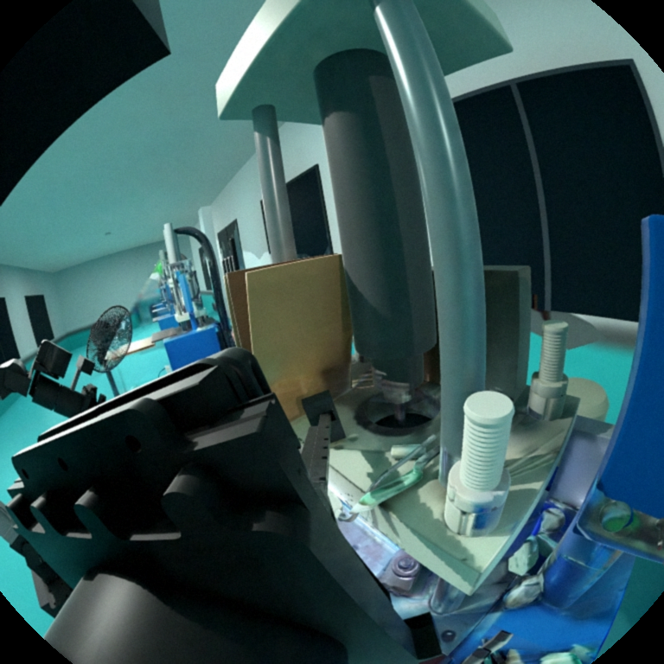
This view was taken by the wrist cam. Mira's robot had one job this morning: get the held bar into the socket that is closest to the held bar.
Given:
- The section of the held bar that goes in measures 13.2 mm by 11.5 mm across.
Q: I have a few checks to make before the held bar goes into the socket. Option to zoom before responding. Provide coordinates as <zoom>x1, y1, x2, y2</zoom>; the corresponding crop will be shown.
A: <zoom>270, 370, 370, 470</zoom>
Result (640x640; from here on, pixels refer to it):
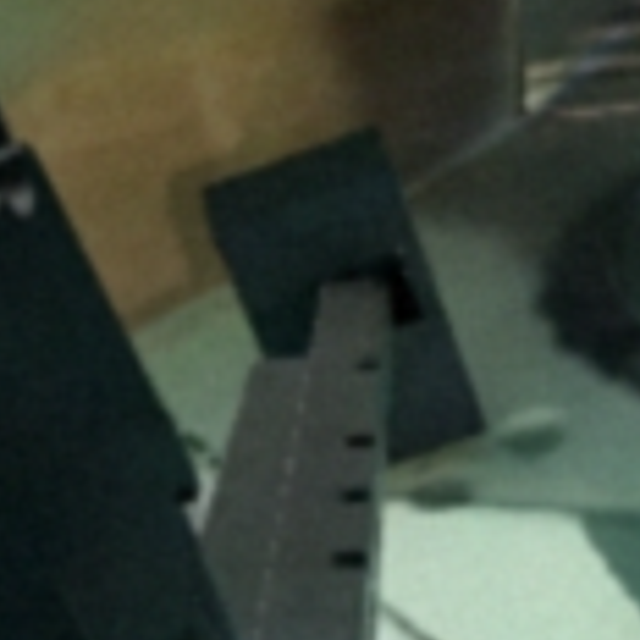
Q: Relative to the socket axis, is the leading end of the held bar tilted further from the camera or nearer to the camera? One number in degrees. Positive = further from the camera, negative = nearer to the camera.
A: 18
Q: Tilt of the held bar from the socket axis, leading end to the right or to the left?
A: right
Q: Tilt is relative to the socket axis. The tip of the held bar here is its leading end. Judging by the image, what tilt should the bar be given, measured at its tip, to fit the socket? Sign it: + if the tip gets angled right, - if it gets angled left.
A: -7°
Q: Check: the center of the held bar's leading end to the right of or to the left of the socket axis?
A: left
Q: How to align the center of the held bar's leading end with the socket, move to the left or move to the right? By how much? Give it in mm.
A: right, 4.1 mm
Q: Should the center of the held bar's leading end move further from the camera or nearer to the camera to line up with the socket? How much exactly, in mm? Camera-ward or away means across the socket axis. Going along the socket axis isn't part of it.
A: further, 4.1 mm
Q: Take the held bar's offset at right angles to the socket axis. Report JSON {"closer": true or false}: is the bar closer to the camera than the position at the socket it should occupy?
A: {"closer": true}
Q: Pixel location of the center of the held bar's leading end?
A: (358, 313)
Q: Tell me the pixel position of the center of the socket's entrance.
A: (376, 298)
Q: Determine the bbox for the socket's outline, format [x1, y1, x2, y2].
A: [326, 251, 424, 344]
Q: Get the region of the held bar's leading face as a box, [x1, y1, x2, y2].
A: [324, 277, 391, 348]
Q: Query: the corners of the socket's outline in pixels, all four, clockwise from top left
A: (326, 278), (399, 251), (424, 318), (353, 344)
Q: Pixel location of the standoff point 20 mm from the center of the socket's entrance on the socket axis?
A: (396, 353)
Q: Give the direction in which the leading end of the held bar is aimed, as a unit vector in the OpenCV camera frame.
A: [0.01, 0.02, 1.00]
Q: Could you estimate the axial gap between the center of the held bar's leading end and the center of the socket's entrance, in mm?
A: 9.1 mm
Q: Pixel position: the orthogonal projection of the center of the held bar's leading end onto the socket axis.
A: (385, 323)
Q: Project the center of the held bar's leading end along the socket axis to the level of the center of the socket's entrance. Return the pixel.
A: (349, 288)
